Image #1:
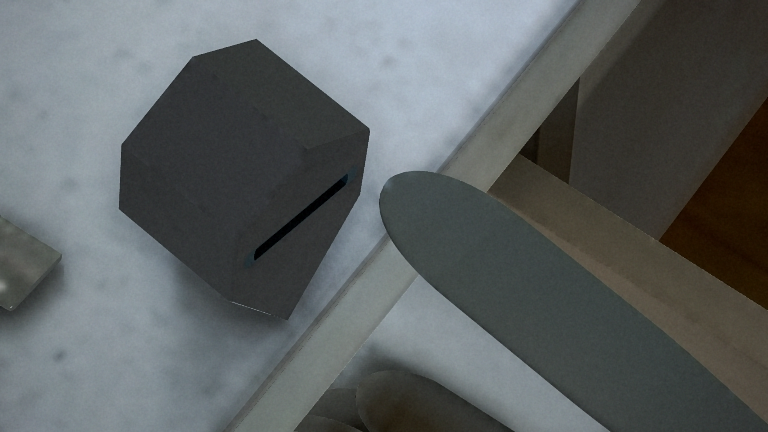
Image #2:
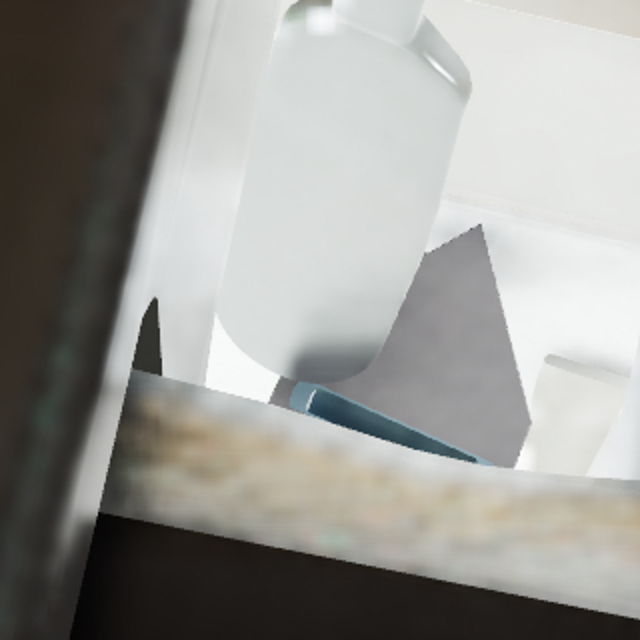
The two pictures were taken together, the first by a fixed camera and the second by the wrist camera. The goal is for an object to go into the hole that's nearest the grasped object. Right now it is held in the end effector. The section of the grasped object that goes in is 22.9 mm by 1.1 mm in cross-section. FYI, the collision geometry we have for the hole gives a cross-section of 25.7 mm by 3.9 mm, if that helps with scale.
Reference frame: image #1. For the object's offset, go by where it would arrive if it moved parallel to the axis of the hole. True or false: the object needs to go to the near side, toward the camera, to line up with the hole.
True
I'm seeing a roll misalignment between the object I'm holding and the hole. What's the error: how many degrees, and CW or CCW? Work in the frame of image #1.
2° CCW
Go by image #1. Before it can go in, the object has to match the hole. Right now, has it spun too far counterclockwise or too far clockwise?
counterclockwise
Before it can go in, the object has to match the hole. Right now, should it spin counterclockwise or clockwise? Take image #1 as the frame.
clockwise
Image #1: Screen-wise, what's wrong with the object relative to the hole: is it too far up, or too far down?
It's too far up on the screen.
